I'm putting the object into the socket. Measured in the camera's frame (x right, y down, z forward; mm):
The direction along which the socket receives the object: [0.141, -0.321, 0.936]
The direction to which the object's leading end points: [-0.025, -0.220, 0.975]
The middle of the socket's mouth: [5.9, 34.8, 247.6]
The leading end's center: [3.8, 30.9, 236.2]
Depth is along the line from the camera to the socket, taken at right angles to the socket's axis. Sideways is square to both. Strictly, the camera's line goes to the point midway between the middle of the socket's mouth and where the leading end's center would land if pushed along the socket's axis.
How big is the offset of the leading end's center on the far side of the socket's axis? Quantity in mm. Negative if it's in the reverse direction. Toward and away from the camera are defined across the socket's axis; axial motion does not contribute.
-7.1

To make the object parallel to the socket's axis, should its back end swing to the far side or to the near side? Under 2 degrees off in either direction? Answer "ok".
far side

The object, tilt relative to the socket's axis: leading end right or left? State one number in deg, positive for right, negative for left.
-8

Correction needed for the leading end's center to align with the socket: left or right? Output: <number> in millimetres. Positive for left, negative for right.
-2.5
